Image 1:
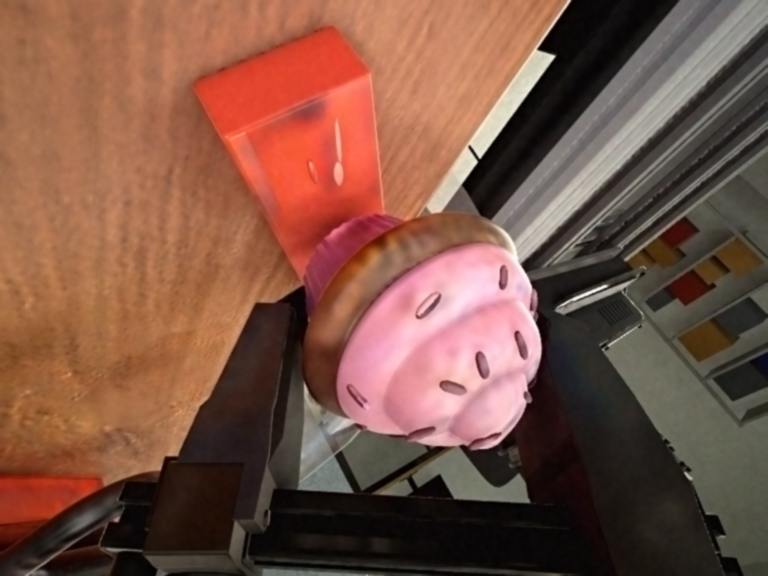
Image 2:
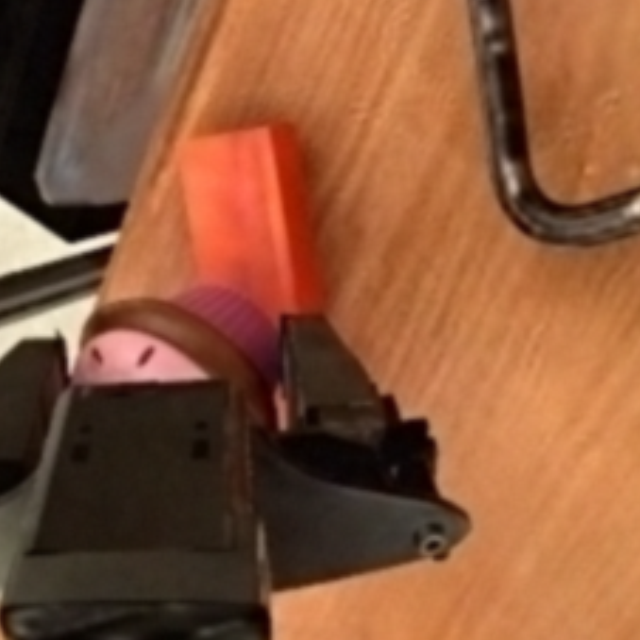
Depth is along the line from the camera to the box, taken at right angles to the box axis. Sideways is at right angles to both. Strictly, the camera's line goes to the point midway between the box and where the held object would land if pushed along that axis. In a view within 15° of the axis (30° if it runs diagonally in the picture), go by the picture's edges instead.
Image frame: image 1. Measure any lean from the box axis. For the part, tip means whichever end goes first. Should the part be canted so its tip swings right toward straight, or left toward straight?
Right

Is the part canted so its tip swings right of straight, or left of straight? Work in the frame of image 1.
Left

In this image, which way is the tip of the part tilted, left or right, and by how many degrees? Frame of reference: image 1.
Left, 8 degrees

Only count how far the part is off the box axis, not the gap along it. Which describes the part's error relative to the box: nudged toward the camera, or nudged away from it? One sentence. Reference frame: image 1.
It's nudged toward the camera.

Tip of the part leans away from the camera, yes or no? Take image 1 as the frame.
Yes

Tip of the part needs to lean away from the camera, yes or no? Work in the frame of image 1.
No
